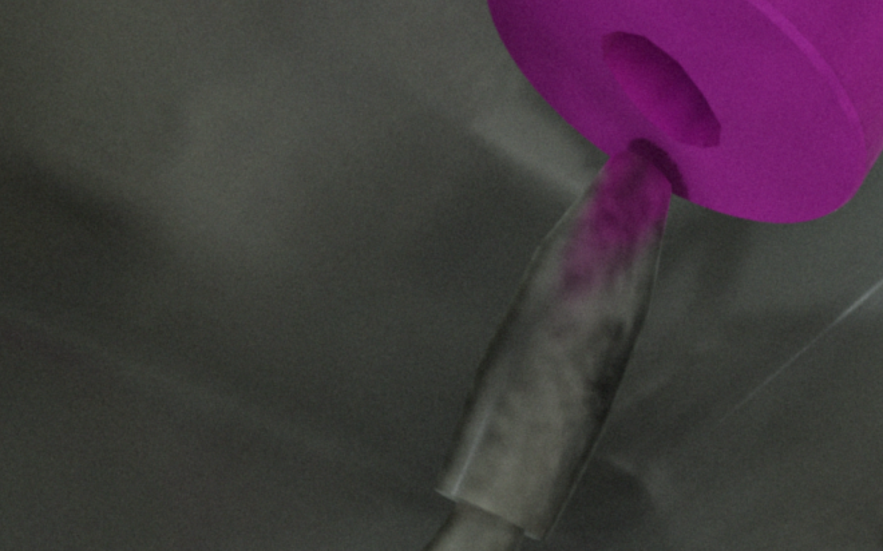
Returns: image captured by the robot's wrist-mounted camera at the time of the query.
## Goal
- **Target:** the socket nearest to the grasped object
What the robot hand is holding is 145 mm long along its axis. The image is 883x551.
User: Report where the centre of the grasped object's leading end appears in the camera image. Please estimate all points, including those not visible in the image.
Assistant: (643, 172)
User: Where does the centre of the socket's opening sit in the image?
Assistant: (661, 92)
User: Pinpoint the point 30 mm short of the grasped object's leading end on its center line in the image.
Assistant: (512, 469)
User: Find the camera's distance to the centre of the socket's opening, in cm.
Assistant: 8.8 cm
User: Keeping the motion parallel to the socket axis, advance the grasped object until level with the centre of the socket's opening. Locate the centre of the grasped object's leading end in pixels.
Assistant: (659, 148)
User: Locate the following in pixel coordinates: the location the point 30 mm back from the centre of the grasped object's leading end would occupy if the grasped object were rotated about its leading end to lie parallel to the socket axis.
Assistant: (464, 444)
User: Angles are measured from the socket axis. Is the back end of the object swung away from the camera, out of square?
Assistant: No
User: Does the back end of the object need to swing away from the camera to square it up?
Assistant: Yes
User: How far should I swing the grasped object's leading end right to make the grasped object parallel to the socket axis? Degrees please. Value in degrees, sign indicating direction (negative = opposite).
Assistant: +9.0
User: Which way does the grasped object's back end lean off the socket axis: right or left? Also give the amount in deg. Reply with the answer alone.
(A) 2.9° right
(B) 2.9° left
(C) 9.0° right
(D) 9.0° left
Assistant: C
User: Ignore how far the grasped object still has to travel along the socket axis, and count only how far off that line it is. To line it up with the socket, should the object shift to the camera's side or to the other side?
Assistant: the camera's side
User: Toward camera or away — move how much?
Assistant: 9.3 mm toward the camera.
